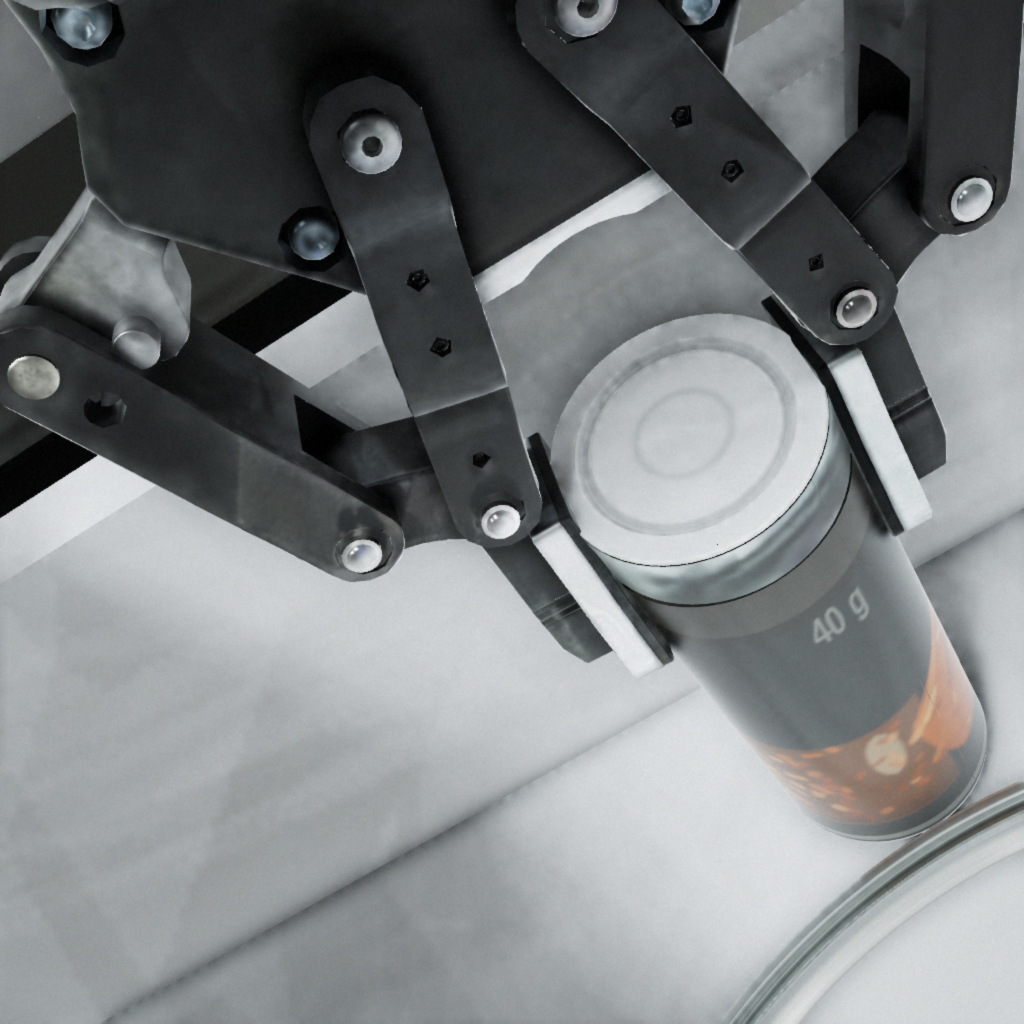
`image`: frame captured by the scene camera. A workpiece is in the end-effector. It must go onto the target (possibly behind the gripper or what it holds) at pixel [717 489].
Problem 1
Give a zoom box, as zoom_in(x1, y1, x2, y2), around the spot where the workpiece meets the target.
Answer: zoom_in(430, 200, 970, 740)
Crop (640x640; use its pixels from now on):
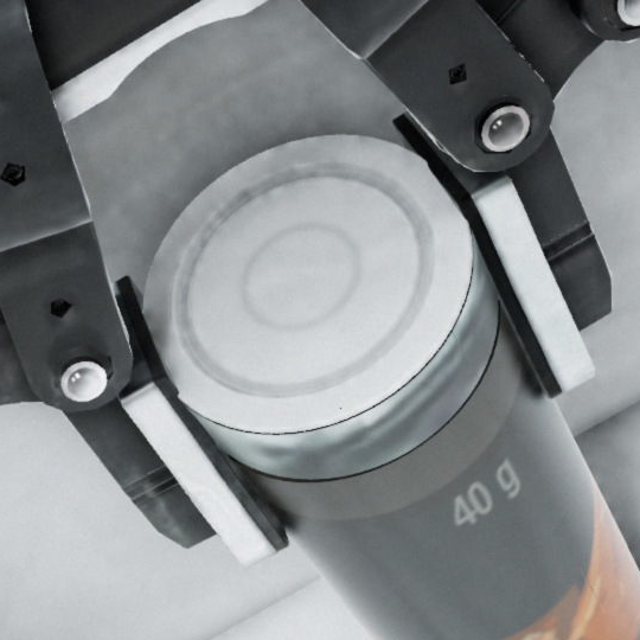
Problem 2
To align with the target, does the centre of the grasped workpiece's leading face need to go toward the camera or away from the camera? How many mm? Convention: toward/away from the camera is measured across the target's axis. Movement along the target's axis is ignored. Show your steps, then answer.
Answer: Leading end at (333, 330), target at (340, 342)
Gap along the axis ≈ 2.9 mm
Pushed straight on, it lands at (342, 343)
Its miss has a component of 1.6 px toward the camera
Scale that way ≈ 6.02 px/mm
Offset = 1.6 / 6.02 = 0.3 mm
=> Away, 0.3 mm
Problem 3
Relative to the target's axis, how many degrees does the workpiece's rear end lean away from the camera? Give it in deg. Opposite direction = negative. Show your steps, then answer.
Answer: If it were straight, the workpiece would be seen about 42° from end-on
It's seen about 36° from end-on
Its rear end leans 42 - 36 = 6° toward the camera, so its leading end points away from the camera
=> -6
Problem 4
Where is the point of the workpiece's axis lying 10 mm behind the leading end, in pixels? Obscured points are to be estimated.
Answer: (307, 288)
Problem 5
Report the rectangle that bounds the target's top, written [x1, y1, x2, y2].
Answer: [193, 214, 500, 482]
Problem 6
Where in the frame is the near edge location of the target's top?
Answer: (410, 453)
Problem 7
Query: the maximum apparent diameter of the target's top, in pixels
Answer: 324 px
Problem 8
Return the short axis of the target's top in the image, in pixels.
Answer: 243 px
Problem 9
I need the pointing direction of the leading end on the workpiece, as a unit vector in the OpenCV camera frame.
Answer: [0.42, 0.48, 0.77]
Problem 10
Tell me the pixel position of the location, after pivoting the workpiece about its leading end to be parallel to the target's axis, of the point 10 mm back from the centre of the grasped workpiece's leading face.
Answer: (303, 282)
